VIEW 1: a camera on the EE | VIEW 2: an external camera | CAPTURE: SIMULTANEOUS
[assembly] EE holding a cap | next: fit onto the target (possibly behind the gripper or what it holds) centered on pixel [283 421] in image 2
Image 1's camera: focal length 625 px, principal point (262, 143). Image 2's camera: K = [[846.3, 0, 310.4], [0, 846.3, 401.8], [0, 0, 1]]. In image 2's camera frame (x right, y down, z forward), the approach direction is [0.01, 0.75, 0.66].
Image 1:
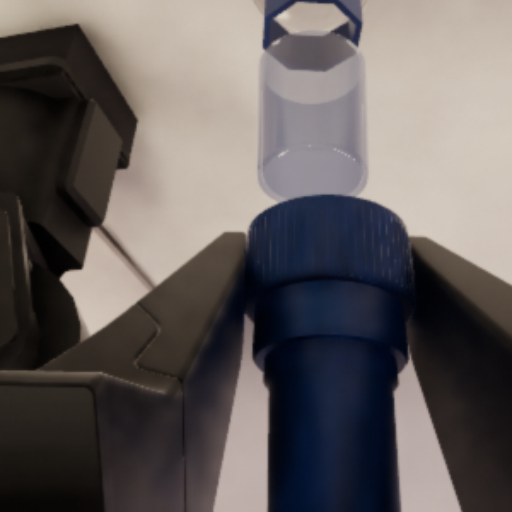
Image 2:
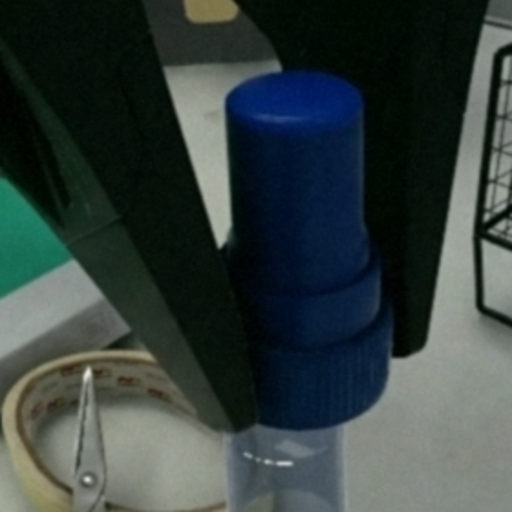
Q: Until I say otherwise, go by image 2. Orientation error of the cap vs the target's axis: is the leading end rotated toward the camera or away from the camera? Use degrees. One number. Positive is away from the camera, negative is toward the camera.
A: -1
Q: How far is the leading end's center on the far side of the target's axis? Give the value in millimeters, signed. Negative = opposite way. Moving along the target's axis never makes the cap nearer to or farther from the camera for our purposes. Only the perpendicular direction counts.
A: -0.4
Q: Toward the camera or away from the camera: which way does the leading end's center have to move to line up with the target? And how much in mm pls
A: away, 0.4 mm
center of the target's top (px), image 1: (312, 180)
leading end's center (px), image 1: (326, 238)
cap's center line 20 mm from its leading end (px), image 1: (329, 351)
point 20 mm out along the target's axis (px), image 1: (313, 281)
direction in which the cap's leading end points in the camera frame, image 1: [0.04, -0.78, 0.63]
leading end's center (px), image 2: (301, 373)
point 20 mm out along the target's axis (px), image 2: (279, 325)
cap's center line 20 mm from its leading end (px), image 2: (298, 265)
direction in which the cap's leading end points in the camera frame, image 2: [0.02, 0.76, 0.65]
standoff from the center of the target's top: 10.6 mm
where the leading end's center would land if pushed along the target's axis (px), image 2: (302, 422)
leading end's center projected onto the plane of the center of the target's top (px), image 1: (325, 188)
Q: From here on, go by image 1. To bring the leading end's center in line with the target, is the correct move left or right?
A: left
